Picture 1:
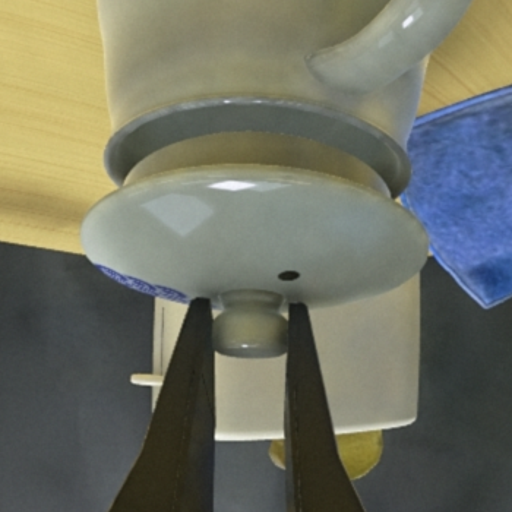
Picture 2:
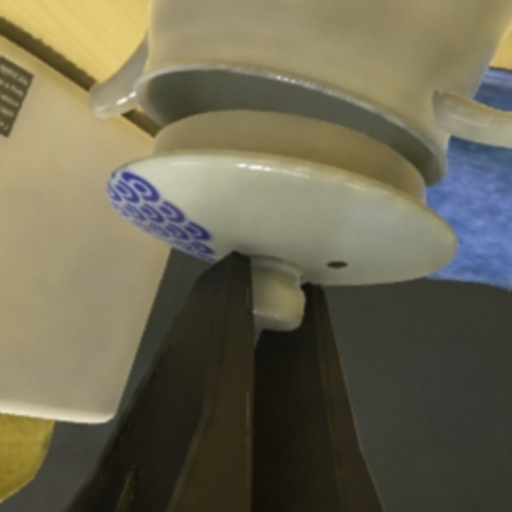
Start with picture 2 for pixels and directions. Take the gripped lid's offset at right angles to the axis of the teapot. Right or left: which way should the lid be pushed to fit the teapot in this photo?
It should be pushed to the left.

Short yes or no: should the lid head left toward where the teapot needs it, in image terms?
Yes

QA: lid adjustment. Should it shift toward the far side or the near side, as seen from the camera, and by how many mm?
Far side, 2 mm

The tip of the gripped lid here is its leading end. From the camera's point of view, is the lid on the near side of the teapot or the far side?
The near side.

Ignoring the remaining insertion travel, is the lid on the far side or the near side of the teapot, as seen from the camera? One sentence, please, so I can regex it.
It is on the near side.

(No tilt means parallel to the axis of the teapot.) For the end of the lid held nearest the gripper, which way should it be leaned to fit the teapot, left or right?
left

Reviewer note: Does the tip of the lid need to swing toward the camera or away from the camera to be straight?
The tip needs to swing 7° toward the camera.
